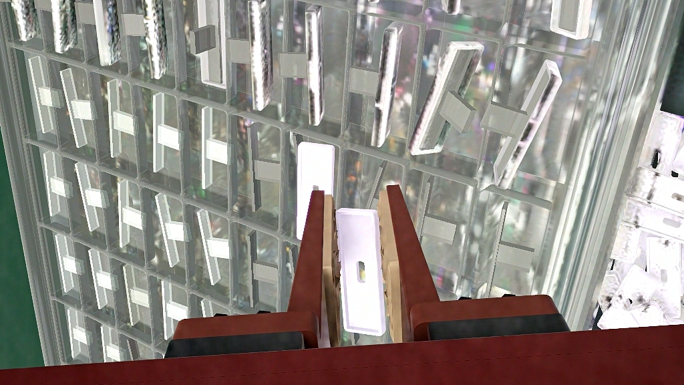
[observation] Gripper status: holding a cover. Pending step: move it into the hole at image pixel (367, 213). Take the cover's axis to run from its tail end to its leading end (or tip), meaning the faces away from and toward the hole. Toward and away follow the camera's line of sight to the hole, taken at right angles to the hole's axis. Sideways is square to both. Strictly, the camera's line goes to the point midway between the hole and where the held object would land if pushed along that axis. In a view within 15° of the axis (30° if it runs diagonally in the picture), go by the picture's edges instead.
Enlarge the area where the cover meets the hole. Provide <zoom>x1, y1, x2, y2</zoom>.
<zoom>230, 45, 570, 385</zoom>
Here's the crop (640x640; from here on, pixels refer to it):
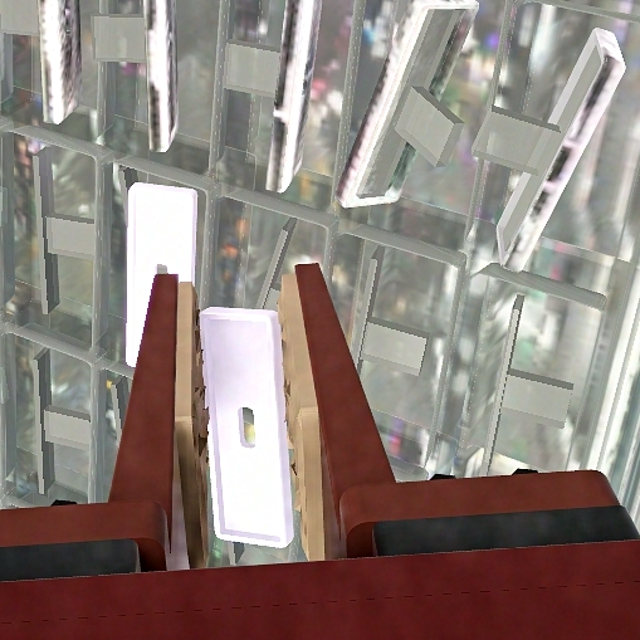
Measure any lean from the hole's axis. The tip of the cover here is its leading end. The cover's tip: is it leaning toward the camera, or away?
away
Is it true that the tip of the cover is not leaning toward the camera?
Yes
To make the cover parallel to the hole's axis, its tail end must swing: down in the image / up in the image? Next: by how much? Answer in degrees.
4° down
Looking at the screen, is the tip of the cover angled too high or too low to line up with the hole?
Too low
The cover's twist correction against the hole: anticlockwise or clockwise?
The twist correction is clockwise.
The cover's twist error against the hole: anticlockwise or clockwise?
The twist error is anticlockwise.
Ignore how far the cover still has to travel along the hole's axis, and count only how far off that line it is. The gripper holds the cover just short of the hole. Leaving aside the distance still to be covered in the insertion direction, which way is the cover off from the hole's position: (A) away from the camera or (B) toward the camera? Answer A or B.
B
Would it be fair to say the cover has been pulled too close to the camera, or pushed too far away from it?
pulled
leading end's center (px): (251, 424)
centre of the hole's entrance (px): (259, 317)
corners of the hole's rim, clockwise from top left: (215, 194), (327, 228), (302, 434), (200, 395)
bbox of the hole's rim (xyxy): [200, 194, 327, 434]
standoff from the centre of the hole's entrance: 32.9 mm
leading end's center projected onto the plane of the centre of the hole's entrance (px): (343, 331)
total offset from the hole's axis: 16.1 mm
